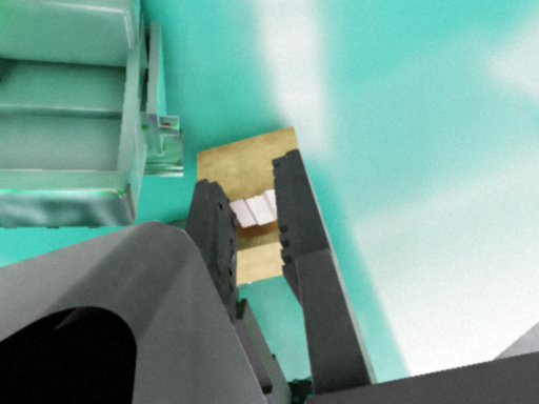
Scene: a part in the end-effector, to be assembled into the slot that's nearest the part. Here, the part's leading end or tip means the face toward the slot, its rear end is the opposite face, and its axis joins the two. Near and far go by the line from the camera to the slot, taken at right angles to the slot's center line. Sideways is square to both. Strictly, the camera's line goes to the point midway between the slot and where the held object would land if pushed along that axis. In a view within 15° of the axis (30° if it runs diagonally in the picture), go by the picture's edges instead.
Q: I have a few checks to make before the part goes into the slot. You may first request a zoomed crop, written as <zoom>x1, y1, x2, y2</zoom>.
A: <zoom>180, 130, 410, 360</zoom>
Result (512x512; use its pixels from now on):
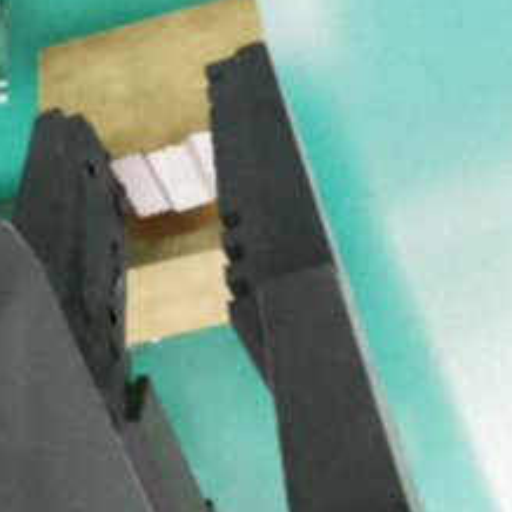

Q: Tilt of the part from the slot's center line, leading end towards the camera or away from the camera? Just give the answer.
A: Towards

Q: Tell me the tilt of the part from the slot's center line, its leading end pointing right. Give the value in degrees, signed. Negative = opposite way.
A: 0.7

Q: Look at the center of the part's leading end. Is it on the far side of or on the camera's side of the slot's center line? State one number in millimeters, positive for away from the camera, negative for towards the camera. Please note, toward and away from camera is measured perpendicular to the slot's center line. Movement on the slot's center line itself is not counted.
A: -8.7

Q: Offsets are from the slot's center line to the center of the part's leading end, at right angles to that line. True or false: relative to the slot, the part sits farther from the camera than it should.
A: False

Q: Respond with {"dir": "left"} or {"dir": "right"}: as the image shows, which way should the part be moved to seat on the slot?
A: {"dir": "left"}

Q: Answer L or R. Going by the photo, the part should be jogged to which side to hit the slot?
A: L

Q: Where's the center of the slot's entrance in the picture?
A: x=176, y=209

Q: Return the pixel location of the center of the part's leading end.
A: x=199, y=196

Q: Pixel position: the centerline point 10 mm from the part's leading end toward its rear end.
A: x=171, y=140

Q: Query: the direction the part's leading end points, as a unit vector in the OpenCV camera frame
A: [0.34, 0.70, 0.63]

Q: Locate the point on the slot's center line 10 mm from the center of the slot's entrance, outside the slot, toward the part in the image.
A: x=156, y=171

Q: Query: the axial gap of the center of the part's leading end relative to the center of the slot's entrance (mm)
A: 12.5 mm

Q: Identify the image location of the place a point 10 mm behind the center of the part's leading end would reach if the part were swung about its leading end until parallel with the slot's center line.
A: x=178, y=152

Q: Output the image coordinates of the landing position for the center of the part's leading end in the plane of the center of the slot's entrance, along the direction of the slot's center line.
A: x=222, y=243

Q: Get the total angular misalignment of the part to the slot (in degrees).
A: 13.6 degrees
